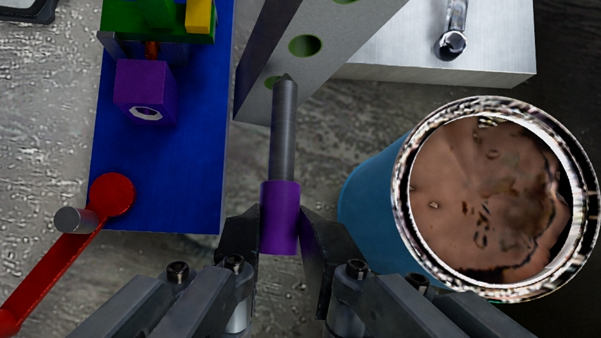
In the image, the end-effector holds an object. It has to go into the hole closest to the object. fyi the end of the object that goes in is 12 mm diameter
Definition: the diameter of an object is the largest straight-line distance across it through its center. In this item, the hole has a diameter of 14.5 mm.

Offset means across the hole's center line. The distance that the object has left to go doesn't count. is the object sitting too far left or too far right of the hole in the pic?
too far left

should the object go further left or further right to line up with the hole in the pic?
further right

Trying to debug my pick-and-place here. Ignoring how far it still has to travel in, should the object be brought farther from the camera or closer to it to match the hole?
Closer

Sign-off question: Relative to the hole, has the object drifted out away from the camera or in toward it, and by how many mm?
Out away from the camera, 4 mm

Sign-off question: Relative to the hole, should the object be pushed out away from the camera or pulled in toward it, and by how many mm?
In toward the camera, 4 mm
